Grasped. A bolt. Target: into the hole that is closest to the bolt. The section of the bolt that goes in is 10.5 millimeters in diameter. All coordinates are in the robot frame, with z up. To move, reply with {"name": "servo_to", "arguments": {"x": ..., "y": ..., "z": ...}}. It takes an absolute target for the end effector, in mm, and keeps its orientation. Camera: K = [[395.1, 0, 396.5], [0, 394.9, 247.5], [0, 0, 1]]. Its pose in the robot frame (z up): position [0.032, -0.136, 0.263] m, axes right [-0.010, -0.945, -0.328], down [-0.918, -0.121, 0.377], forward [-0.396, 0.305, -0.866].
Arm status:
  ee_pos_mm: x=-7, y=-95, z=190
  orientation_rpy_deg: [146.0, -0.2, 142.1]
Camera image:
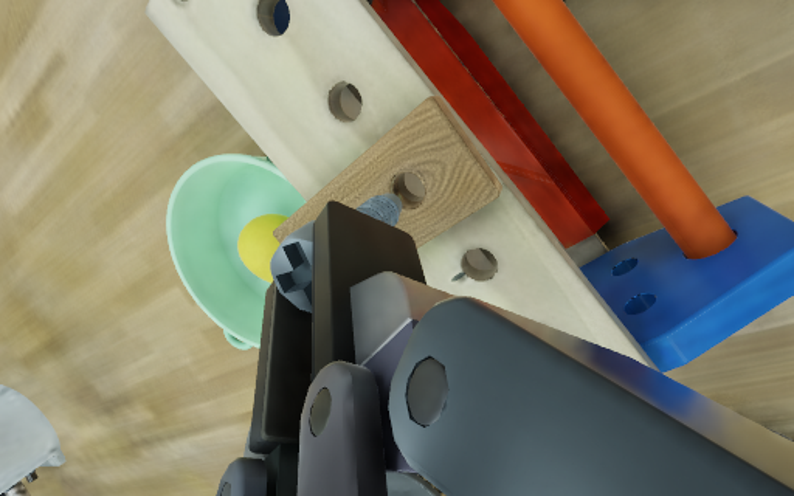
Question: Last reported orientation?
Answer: [146.0, -0.2, 142.1]
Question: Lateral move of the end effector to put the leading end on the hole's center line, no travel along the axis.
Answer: {"name": "servo_to", "arguments": {"x": -7, "y": -95, "z": 190}}
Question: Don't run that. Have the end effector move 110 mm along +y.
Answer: {"name": "servo_to", "arguments": {"x": -7, "y": 15, "z": 190}}
